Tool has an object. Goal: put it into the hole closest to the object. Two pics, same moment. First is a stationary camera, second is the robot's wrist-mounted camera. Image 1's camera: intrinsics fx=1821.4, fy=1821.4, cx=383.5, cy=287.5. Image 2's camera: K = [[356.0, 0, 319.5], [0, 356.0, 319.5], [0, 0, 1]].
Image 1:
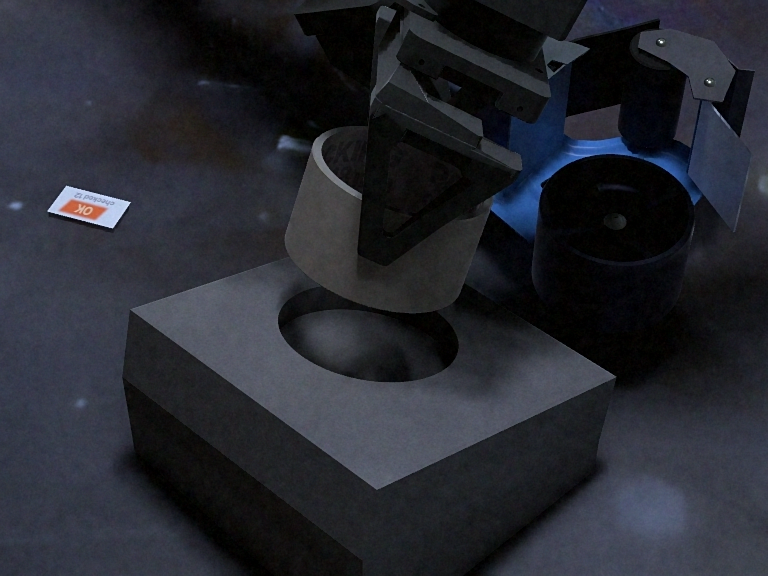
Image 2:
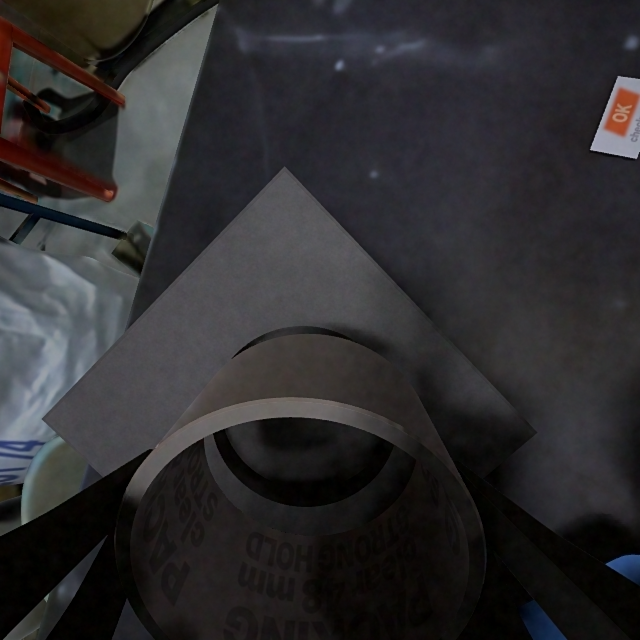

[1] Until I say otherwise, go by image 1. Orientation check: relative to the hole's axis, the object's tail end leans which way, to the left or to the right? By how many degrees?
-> 7° right
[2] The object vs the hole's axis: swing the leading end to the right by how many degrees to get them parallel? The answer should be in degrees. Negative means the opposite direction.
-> +7
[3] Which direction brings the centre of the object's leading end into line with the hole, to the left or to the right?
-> right
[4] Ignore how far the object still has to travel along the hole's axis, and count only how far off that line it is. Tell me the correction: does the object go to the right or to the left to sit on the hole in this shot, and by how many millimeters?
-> To the right, 3.9 millimeters
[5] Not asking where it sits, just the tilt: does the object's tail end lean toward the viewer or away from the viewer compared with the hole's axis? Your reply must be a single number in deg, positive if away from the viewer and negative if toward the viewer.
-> +1
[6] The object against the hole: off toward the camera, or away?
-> away
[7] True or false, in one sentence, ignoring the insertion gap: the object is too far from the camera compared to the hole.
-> True, it is too far from the camera.
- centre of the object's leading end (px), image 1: [373, 262]
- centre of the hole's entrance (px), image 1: [368, 331]
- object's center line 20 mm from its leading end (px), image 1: [385, 225]
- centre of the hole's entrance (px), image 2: [303, 419]
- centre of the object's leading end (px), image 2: [310, 447]
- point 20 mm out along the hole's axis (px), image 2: [299, 438]
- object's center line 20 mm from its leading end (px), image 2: [306, 485]
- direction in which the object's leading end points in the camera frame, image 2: [0.03, -0.23, 0.97]
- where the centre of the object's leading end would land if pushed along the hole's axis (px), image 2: [314, 412]
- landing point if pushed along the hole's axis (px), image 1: [361, 324]
